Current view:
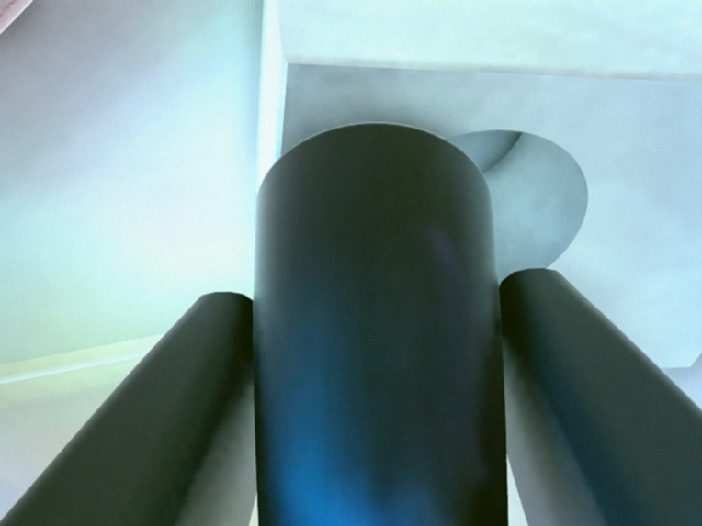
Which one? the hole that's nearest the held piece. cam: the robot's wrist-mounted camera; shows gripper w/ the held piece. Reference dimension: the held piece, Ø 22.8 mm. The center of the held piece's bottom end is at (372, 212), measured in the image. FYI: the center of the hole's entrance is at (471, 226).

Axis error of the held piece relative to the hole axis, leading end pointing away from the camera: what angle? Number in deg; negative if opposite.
0

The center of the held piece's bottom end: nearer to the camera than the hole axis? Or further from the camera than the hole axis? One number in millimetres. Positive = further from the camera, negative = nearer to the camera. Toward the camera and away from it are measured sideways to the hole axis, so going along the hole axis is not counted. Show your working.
Leading end at (372, 212), hole at (471, 226)
Gap along the axis ≈ 7.2 mm
Pushed straight in, it lands at (362, 166)
Its miss has a component of 87.9 px nearer to the camera
Scale that way ≈ 6.62 px/mm
Offset = 87.9 / 6.62 = 13.3 mm
Answer: -13.3

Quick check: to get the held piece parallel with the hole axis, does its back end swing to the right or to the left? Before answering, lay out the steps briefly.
Leading end at (372, 212)
30 mm back along its center line: (382, 510)
If it were straight, that would be at (434, 500)
The difference has a component of 53.4 px to the left
At about 14.09 px/mm, that's 53.4 / 14.09 = 3.8 mm
Its back end leans asin(3.8 / 30) = 7° that way, so its leading end points to the right
Answer: right

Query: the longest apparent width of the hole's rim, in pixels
239

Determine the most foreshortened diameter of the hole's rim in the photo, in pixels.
164

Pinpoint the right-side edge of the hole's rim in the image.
(588, 193)

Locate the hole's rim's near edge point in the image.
(451, 136)

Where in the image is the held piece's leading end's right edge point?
(489, 189)

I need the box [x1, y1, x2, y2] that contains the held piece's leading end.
[256, 118, 489, 287]

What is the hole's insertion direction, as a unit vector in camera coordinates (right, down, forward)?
[-0.12, -0.72, 0.68]

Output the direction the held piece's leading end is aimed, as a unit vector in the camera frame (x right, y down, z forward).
[0.00, -0.75, 0.66]

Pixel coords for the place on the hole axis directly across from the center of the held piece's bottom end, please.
(486, 271)
